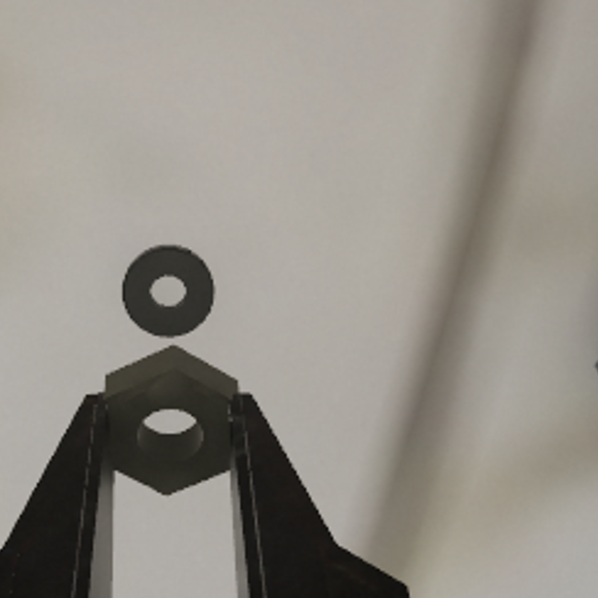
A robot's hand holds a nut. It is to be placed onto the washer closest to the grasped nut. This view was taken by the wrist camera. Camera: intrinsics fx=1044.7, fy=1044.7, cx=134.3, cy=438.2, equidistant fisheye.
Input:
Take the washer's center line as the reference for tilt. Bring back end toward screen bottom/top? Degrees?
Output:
Toward screen top, 14°
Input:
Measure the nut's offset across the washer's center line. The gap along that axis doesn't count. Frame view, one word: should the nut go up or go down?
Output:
up
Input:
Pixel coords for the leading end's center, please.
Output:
(169, 405)
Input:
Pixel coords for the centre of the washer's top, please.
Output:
(168, 293)
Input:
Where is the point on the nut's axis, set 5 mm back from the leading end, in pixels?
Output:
(170, 431)
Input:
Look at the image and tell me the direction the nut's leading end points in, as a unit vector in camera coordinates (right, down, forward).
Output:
[0.02, -0.57, 0.82]
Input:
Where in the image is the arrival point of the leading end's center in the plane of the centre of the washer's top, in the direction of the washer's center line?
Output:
(167, 324)
